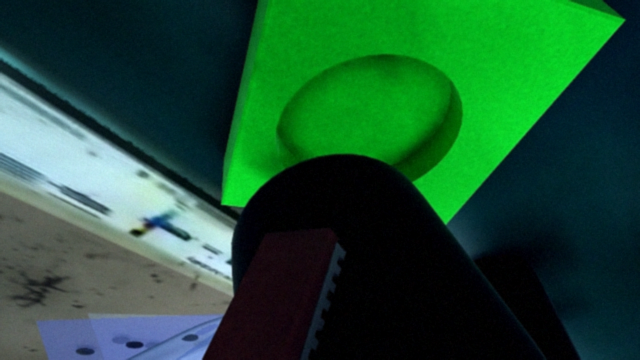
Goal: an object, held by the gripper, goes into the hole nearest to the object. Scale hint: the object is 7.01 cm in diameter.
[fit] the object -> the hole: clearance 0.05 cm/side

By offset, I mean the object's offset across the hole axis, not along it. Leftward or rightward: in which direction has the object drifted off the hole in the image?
Leftward
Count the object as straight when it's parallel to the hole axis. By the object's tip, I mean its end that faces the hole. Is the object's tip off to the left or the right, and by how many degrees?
The left, 10°
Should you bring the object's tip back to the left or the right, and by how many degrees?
The right, 10°
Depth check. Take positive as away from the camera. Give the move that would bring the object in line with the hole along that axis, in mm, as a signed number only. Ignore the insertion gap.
-14.0
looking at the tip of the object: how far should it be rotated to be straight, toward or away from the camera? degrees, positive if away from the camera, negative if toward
-13°
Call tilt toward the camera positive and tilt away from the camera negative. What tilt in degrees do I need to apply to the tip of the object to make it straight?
+13°
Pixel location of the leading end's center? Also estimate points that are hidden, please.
(328, 232)
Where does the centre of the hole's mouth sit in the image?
(369, 137)
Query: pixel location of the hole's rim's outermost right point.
(462, 117)
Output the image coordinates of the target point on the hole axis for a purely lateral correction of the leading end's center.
(385, 197)
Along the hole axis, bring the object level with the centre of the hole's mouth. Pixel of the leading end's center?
(319, 172)
